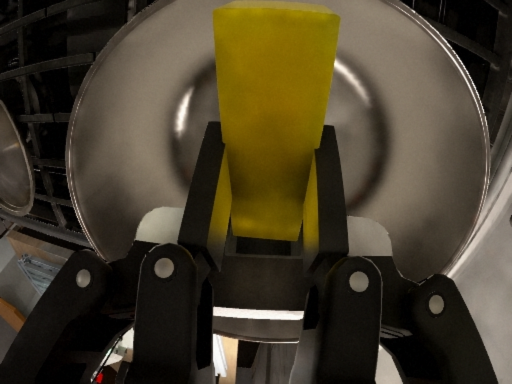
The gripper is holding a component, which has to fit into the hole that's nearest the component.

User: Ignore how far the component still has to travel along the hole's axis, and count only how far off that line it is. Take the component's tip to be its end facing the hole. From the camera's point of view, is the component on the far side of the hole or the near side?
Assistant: The far side
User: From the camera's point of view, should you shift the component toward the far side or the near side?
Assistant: The near side
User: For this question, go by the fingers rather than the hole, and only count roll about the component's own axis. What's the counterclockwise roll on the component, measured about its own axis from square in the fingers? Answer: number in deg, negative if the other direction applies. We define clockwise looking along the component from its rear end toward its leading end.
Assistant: -1
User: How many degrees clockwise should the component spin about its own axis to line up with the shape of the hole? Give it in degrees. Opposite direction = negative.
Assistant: -3
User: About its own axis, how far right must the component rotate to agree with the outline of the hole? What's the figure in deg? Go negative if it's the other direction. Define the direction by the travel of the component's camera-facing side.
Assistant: 3
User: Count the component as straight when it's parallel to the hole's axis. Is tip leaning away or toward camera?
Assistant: toward
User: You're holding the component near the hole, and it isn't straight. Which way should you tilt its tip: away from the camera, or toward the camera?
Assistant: away
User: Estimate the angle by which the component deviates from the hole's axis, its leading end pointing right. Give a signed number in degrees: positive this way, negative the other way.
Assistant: 1
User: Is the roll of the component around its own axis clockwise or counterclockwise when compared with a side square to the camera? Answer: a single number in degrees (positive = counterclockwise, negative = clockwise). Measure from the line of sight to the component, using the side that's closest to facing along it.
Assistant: -2
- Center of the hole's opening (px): x=265, y=223
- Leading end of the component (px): x=267, y=215
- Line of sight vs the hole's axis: 25 degrees
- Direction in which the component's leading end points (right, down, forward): [0.00, 0.68, 0.74]
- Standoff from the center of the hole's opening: 4 mm
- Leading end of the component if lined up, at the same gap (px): x=266, y=219
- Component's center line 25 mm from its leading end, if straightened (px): x=270, y=182
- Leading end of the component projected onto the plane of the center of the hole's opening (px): x=266, y=219
